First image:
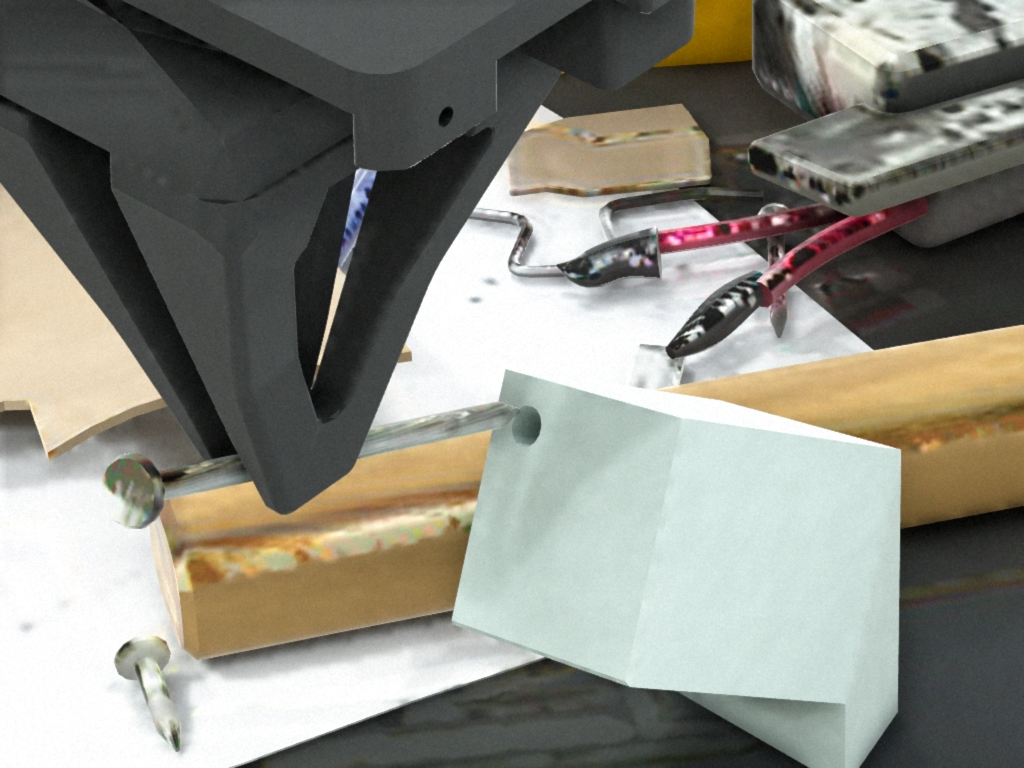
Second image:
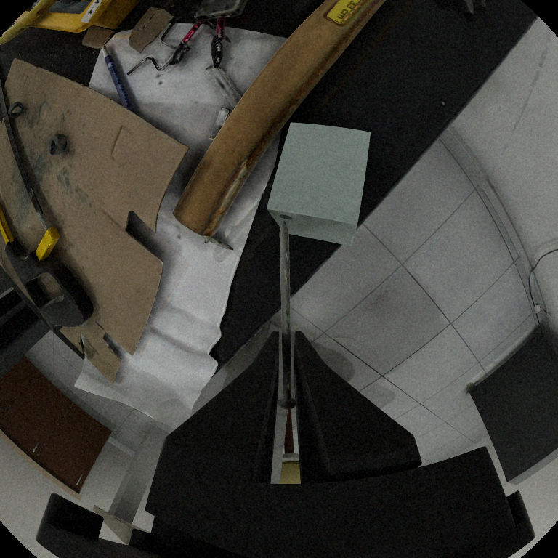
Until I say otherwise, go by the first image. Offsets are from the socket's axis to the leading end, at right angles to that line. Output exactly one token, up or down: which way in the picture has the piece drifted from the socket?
up

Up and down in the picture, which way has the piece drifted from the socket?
Up

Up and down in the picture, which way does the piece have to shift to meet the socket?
Down

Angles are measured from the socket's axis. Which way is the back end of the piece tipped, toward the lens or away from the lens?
Toward the lens

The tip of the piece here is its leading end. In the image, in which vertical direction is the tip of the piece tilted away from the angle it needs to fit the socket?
Up

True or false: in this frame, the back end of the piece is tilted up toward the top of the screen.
False
